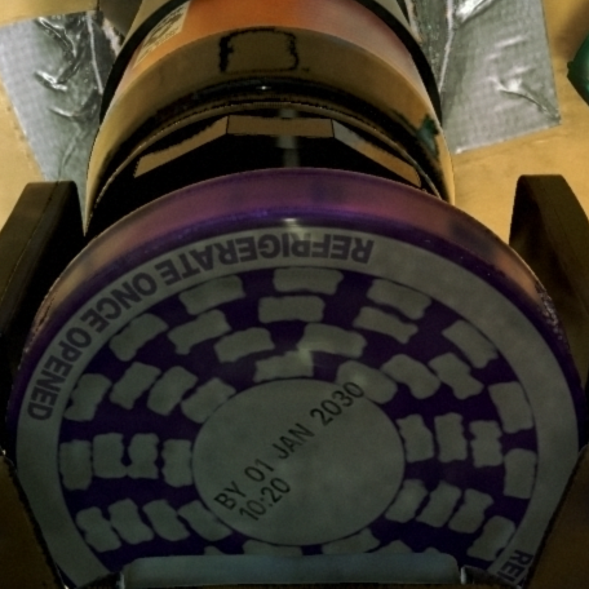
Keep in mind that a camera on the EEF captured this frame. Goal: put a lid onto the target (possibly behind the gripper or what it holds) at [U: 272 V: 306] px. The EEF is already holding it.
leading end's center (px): [297, 415]
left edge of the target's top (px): [81, 309]
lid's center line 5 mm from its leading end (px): [297, 445]
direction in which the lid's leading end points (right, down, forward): [-0.01, -0.34, 0.94]
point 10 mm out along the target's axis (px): [272, 347]
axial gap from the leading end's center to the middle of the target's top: 29.4 mm
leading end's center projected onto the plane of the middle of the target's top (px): [293, 278]
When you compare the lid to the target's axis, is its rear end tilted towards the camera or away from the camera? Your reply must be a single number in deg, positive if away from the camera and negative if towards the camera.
-1
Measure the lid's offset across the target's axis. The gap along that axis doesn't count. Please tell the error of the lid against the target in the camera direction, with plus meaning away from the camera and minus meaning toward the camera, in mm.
-5.0 mm
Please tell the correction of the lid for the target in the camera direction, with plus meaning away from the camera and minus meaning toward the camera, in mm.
+5.0 mm
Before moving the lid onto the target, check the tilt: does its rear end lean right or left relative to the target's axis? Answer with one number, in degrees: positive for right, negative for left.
-1
